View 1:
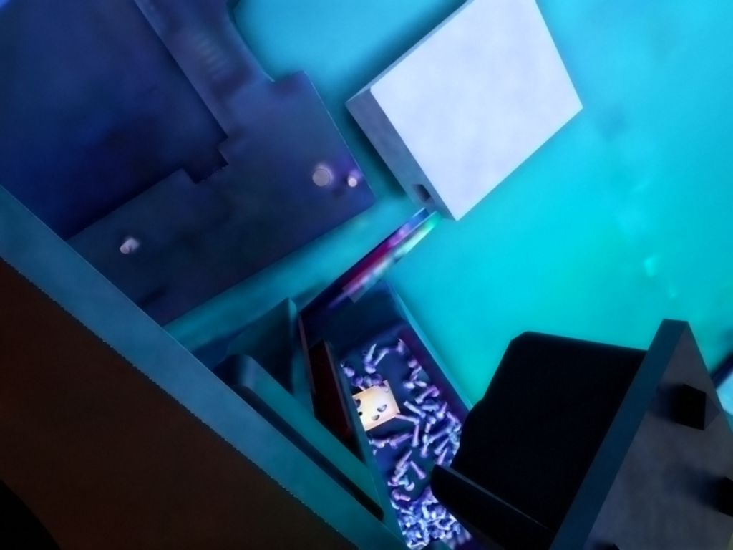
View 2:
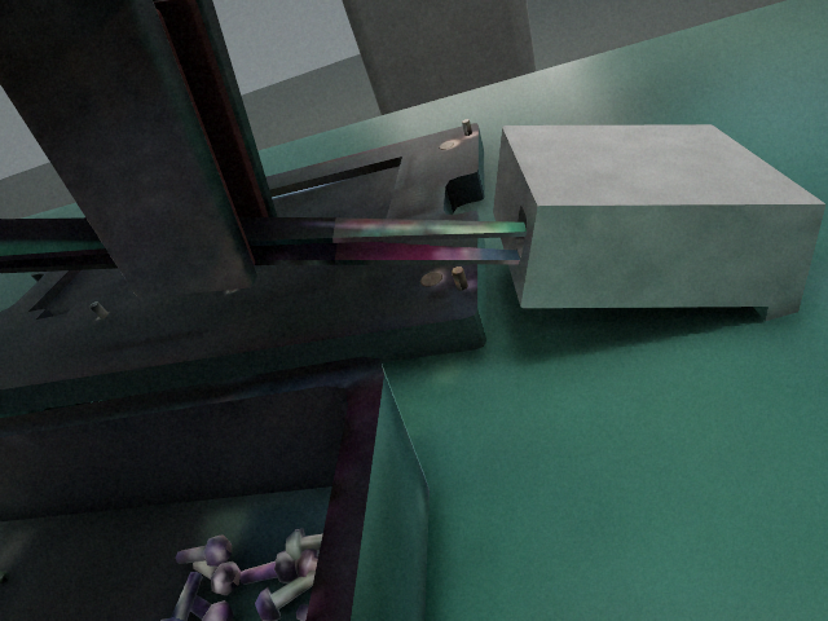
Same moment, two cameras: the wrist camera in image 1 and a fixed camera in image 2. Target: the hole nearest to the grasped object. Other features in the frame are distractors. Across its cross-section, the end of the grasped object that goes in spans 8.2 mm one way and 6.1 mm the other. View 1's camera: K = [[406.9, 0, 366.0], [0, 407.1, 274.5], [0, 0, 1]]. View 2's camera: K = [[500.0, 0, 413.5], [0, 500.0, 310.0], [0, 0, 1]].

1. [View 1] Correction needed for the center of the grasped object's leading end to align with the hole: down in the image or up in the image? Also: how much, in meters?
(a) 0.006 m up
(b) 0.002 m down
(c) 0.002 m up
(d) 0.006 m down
a
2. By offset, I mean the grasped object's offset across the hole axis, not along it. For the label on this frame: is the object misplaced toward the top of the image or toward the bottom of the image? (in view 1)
Bottom
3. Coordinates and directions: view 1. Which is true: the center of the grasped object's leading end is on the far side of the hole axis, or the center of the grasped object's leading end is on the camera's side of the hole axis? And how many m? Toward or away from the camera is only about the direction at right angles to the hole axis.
Far side, 0.001 m
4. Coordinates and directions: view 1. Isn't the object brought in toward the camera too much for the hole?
No
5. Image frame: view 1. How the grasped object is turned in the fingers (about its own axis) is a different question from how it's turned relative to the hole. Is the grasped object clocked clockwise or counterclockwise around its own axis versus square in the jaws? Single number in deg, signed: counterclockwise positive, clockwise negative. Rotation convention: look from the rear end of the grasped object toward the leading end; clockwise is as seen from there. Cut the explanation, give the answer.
-6.3
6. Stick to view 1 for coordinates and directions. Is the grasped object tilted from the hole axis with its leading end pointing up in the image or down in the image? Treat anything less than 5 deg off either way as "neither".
neither
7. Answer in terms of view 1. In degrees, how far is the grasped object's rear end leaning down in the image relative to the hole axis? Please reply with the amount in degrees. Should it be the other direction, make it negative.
0.6
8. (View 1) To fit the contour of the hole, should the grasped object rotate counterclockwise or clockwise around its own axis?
Counterclockwise
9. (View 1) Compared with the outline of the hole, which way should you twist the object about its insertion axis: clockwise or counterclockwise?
Twist it counterclockwise.
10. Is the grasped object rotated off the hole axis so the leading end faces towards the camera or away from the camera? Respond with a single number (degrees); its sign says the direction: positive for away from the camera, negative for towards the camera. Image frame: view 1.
0.9
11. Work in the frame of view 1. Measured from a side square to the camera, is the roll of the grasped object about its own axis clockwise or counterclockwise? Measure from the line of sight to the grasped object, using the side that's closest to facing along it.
Clockwise
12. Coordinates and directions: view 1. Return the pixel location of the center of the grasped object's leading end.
(432, 212)
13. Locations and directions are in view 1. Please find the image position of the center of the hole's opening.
(423, 193)
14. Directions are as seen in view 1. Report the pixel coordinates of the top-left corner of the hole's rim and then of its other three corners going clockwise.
(409, 183), (423, 184), (436, 204), (422, 202)
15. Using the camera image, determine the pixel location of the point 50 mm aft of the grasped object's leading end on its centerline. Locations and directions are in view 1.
(313, 321)
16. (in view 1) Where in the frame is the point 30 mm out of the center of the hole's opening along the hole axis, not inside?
(350, 258)
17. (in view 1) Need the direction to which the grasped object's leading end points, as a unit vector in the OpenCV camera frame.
[0.73, -0.67, 0.11]
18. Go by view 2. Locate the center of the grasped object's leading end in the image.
(521, 243)
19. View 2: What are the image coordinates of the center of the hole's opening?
(520, 231)
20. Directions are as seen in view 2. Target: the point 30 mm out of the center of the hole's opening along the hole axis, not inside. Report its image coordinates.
(379, 232)
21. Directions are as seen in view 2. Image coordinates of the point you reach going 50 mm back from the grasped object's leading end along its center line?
(270, 241)
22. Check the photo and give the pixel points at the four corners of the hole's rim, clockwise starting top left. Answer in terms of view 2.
(520, 202), (527, 219), (520, 260), (514, 241)
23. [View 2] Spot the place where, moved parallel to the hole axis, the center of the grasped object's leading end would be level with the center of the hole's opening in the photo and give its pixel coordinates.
(527, 243)
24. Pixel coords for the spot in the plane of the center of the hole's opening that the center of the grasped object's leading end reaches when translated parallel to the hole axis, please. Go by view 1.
(435, 210)
